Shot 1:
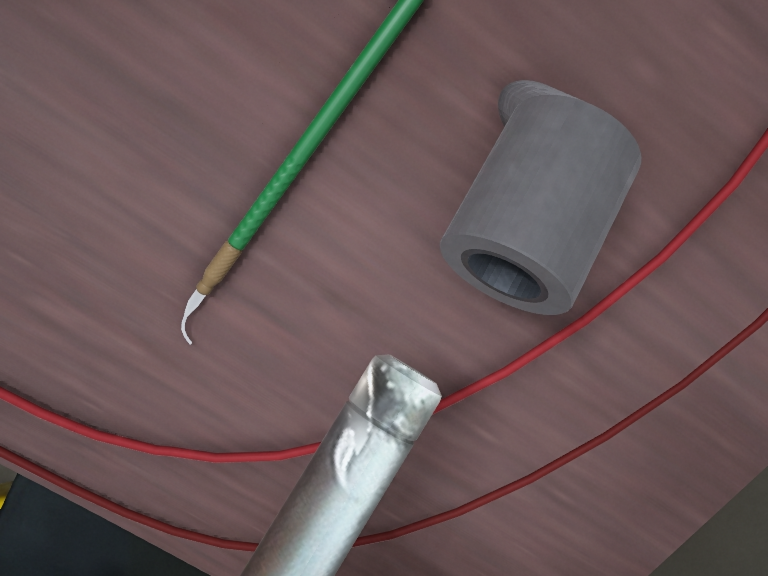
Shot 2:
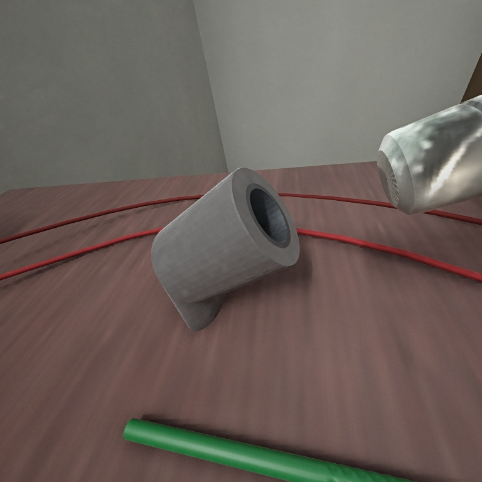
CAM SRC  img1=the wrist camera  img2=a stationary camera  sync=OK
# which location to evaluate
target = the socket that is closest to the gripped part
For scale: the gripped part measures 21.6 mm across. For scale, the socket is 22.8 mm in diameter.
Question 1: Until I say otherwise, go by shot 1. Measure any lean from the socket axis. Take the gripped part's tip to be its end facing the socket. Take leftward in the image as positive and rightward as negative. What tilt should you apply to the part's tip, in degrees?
3°

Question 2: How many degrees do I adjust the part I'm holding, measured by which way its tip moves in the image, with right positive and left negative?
-3°

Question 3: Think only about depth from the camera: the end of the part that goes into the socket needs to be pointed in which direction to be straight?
Away from the camera

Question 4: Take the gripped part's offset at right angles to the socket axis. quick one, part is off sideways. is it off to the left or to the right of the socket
to the left

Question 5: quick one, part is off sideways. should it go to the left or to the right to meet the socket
to the right
